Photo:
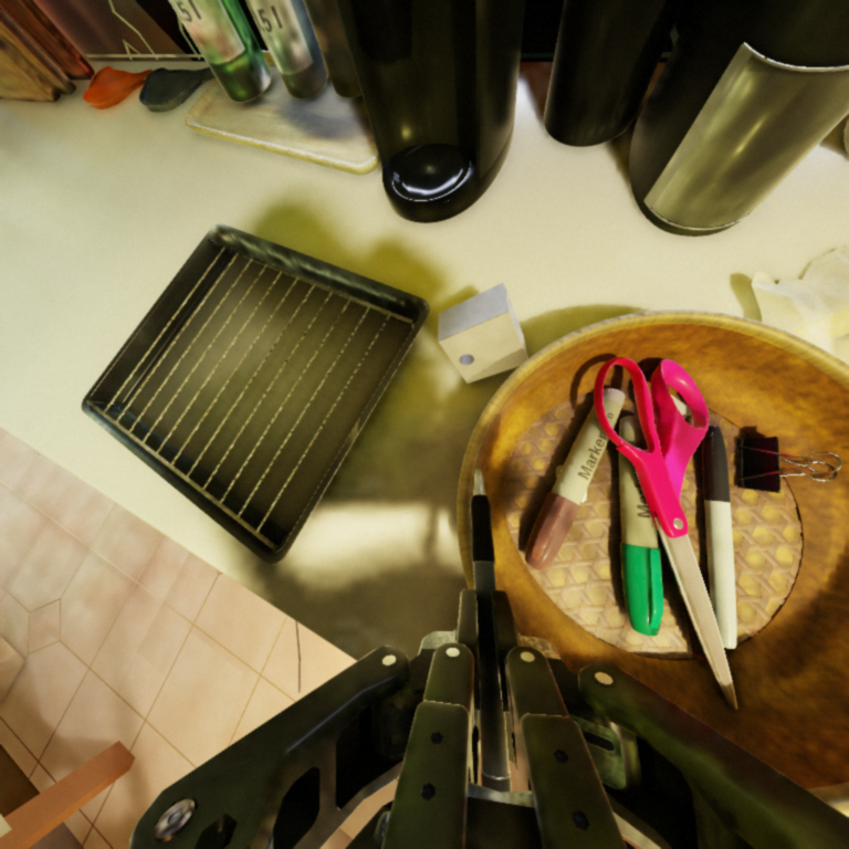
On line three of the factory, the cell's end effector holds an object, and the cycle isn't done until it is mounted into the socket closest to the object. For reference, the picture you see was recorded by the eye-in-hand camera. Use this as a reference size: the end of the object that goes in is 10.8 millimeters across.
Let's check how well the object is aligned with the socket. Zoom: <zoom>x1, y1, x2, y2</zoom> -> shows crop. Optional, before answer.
<zoom>350, 260, 640, 550</zoom>
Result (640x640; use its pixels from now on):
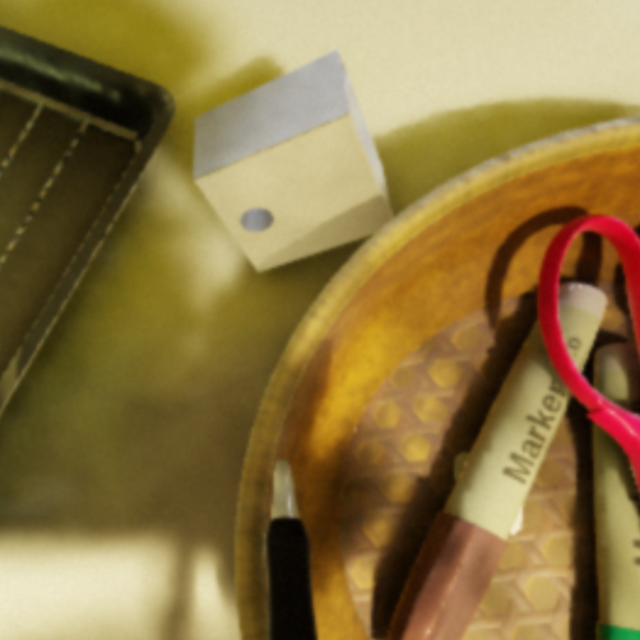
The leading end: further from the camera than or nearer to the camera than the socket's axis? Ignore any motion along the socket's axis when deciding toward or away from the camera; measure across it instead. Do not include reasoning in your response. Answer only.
nearer
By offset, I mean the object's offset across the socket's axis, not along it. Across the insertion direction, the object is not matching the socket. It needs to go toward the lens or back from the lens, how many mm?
Back from the lens, 5.4 mm.
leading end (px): (282, 461)
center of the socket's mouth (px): (256, 220)
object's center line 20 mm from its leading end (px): (286, 538)
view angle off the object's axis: 67°
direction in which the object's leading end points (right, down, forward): [0.04, -0.85, 0.53]
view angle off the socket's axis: 45°
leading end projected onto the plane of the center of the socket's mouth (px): (266, 207)
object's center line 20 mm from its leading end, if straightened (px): (287, 538)
